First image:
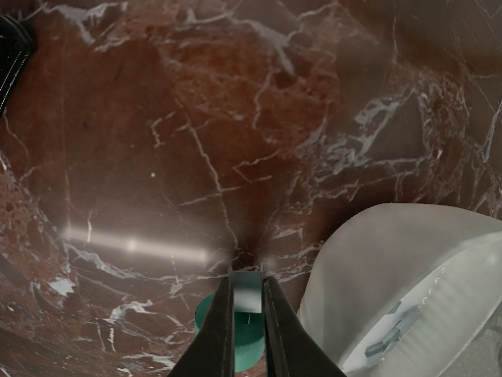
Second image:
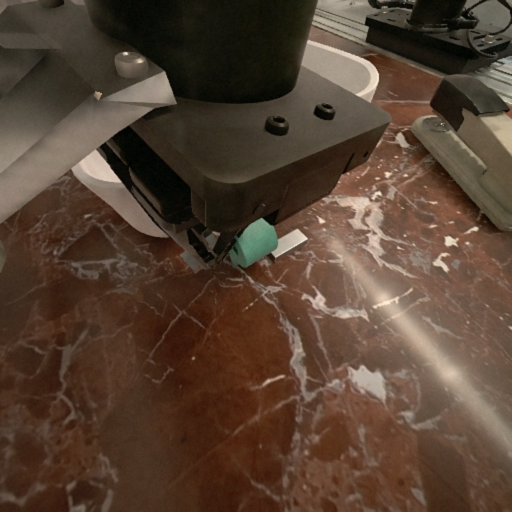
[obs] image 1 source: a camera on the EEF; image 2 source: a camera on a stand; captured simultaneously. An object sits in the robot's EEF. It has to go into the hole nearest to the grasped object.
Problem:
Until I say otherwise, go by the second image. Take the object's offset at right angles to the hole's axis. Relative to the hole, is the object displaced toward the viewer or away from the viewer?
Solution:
Away from the viewer
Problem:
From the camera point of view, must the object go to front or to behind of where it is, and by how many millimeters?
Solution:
To front, 3.1 mm
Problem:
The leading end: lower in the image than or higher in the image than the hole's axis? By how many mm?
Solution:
Higher, 5.2 mm
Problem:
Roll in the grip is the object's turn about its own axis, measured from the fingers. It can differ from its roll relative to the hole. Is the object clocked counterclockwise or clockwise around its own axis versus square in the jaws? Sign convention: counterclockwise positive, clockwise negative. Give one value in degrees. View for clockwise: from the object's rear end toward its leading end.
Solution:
-8
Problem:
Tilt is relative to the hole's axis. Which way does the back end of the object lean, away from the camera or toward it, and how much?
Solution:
Toward the camera, 4 degrees.
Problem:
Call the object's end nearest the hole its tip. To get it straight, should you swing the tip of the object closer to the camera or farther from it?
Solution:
closer
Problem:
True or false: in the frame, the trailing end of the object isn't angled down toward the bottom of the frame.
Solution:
False
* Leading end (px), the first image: [248, 307]
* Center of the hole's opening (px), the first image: [233, 315]
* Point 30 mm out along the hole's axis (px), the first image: [238, 264]
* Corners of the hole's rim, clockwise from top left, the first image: [217, 307], [250, 311], [249, 324], [215, 320]
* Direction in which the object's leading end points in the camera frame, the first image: [0.04, 0.94, 0.35]
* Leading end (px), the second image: [218, 242]
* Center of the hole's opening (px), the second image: [231, 244]
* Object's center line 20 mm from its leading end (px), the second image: [192, 261]
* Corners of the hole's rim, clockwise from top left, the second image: [224, 232], [237, 250], [237, 256], [225, 238]
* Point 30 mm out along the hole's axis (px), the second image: [188, 268]
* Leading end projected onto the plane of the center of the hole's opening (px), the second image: [226, 237]
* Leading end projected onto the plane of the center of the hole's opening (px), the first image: [246, 316]
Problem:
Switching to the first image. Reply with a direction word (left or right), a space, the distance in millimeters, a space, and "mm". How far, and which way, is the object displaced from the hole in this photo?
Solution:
right 6.0 mm
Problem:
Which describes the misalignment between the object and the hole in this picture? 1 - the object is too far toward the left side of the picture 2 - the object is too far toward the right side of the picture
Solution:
2
